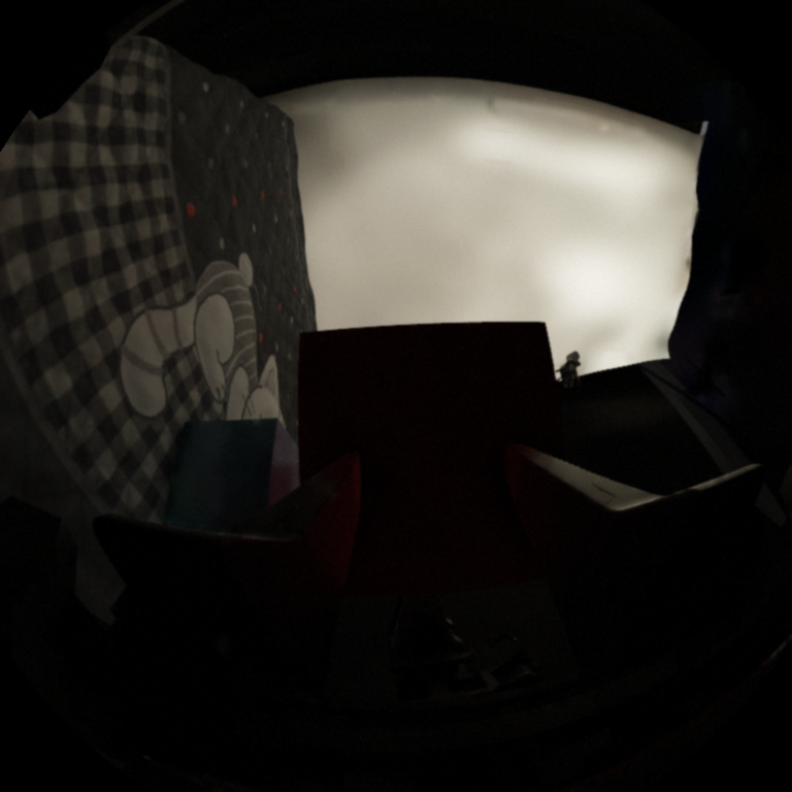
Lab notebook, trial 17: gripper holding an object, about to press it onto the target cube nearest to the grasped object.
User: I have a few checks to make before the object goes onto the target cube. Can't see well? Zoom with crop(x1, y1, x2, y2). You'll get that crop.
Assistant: crop(240, 290, 630, 680)
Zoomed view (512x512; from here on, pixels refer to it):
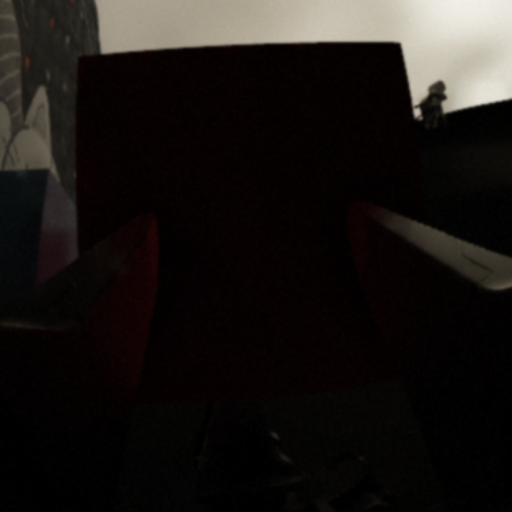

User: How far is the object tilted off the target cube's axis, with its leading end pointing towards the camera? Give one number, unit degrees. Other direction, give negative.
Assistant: -1

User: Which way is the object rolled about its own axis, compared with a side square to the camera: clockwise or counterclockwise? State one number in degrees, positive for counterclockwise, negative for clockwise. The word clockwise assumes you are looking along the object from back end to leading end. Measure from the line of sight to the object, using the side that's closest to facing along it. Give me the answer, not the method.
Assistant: 0

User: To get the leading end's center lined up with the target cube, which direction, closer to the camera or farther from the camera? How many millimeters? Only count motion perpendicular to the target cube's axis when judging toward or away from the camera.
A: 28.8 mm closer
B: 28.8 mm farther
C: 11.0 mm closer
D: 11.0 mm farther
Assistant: D

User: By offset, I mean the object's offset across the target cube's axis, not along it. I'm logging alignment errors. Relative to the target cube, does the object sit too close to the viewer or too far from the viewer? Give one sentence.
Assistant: It sits too close to the viewer.

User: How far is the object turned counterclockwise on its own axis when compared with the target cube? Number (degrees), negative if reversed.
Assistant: 20

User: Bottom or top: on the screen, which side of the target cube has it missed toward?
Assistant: top

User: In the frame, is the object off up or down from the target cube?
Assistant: up
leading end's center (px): x=115, y=228
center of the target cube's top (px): x=65, y=262
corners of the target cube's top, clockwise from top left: x=49, y=166, x=88, y=222, x=82, y=339, x=33, y=321
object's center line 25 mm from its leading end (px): x=180, y=226
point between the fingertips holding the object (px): x=254, y=228
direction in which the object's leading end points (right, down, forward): [-1.00, 0.05, 0.01]
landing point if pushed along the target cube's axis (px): x=56, y=229
